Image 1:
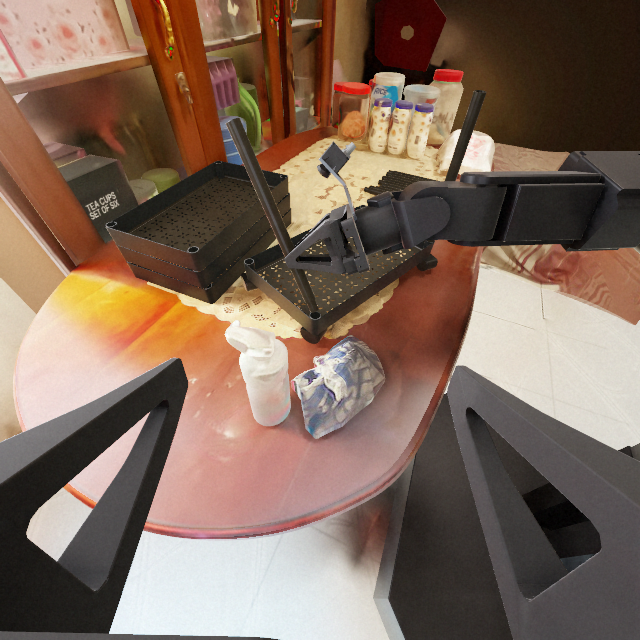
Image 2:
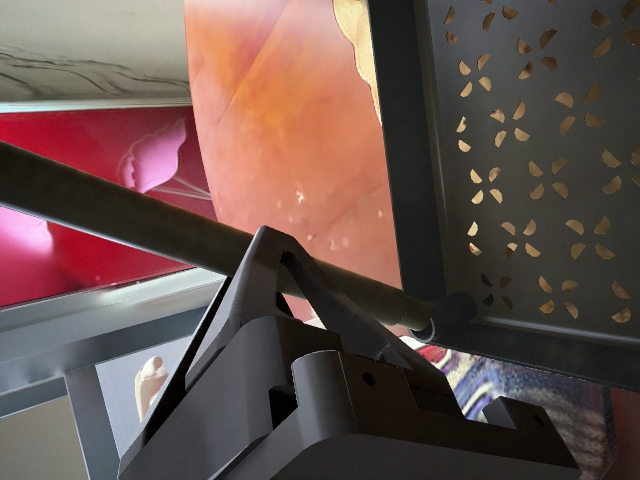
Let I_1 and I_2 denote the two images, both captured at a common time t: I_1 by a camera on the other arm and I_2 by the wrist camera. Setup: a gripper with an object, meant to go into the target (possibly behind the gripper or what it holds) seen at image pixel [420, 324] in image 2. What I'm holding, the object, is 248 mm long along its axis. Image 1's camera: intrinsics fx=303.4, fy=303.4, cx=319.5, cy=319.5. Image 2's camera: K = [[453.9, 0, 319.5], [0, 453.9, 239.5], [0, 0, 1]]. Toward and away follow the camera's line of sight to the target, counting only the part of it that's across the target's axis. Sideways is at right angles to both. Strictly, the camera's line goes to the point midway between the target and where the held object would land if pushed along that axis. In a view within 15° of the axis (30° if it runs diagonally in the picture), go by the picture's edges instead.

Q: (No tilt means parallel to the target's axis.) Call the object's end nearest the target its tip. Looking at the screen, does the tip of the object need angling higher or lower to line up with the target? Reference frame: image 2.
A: Higher
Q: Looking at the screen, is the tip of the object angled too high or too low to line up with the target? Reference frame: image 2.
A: Too low
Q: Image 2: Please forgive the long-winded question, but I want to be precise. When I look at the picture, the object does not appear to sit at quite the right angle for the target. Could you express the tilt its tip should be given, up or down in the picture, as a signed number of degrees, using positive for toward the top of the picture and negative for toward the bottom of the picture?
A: +27°
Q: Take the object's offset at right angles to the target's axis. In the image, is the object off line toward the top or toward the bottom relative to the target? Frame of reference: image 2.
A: Toward the top
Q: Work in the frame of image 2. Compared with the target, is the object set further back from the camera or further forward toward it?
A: Further forward
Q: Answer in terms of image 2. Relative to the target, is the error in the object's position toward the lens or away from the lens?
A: Toward the lens
